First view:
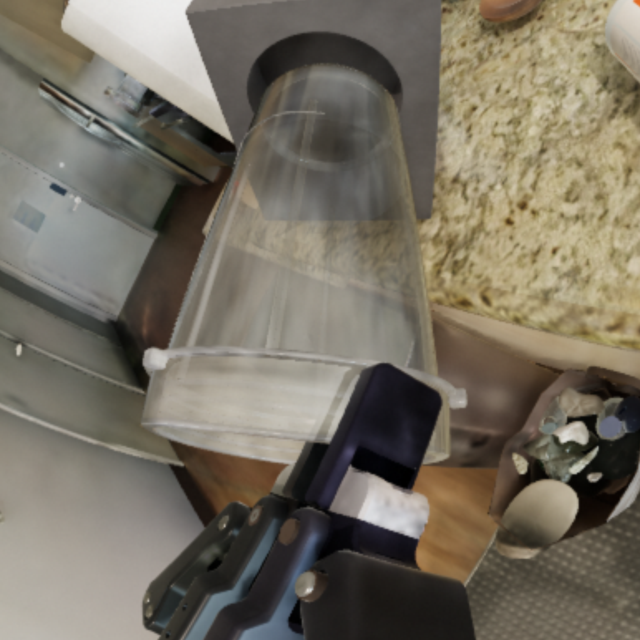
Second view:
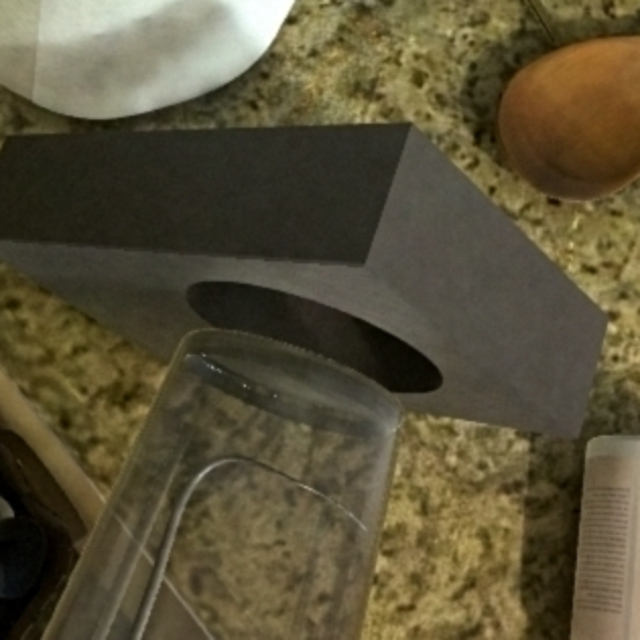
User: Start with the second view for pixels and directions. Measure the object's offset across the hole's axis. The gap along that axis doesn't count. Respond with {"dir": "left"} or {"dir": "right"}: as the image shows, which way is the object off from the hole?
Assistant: {"dir": "left"}

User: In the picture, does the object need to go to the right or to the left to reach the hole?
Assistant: It needs to go to the right.

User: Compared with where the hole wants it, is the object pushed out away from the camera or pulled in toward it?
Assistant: Pushed out

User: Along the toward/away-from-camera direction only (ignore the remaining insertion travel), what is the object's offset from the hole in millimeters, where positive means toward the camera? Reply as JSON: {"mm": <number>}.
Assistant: {"mm": -4.8}

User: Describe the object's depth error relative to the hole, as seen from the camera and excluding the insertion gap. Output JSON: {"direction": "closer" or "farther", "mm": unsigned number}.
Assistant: {"direction": "farther", "mm": 4.8}
